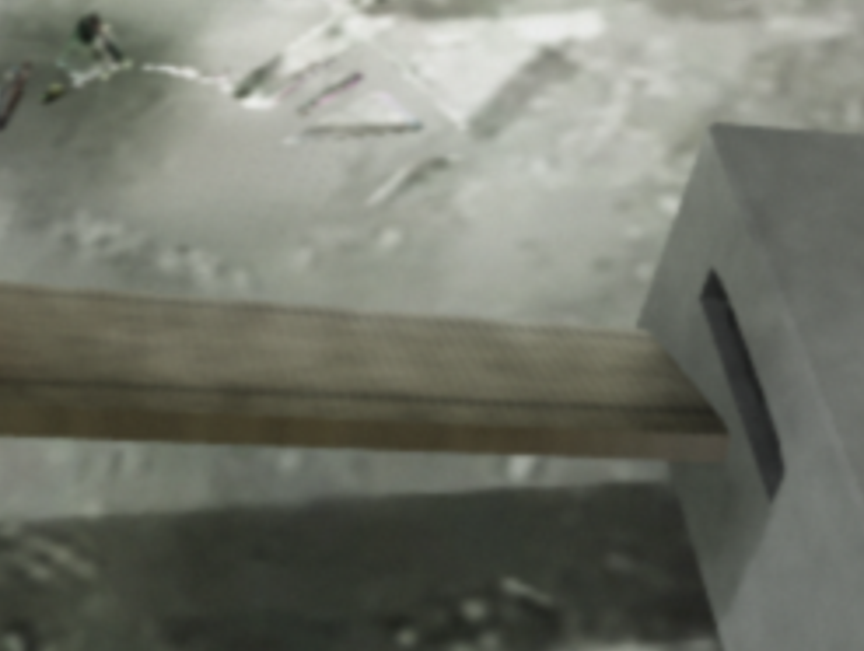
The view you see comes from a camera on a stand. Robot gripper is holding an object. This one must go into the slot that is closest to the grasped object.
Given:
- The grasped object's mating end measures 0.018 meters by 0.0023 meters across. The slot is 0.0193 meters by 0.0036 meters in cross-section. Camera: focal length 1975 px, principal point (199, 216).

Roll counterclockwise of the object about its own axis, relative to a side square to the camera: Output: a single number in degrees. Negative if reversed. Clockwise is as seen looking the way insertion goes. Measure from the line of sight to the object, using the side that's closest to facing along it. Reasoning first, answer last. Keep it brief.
Across its leading end, its midline runs from (679, 404) to (685, 372)
Square to the camera, that would run from (681, 406) to (683, 371)
So it's rolled about 22° clockwise
Answer: -22
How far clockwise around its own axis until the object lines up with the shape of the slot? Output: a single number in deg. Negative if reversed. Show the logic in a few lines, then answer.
Across its leading end, its midline runs from (679, 404) to (685, 372)
Matched to the slot, that would run from (677, 401) to (687, 376)
So it's rolled about 21° counterclockwise
Answer: 21
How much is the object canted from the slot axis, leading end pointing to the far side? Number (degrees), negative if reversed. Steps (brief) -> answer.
If it were straight, the object would be seen about 70° from end-on
It's seen about 69° from end-on
Its back end leans 70 - 69 = 1° to the near side, so its leading end points to the far side
Answer: 1
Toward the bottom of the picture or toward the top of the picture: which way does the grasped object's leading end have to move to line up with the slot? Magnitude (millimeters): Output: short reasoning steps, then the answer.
Leading end at (682, 388), slot at (741, 375)
Gap along the axis ≈ 4.5 mm
Pushed straight in, it lands at (750, 393)
Its miss has a component of 17.1 px toward the bottom of the picture
Scale that way ≈ 15.46 px/mm
Offset = 17.1 / 15.46 = 1.1 mm
Answer: 1.1 mm up
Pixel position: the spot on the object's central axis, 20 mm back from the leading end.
(377, 369)
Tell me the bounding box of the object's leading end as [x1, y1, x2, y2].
[638, 331, 731, 459]
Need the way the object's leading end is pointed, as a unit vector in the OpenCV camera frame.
[0.99, 0.07, 0.12]
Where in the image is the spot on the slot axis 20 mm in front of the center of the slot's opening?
(441, 355)
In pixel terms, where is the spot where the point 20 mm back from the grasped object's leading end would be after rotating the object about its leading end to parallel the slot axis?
(376, 368)
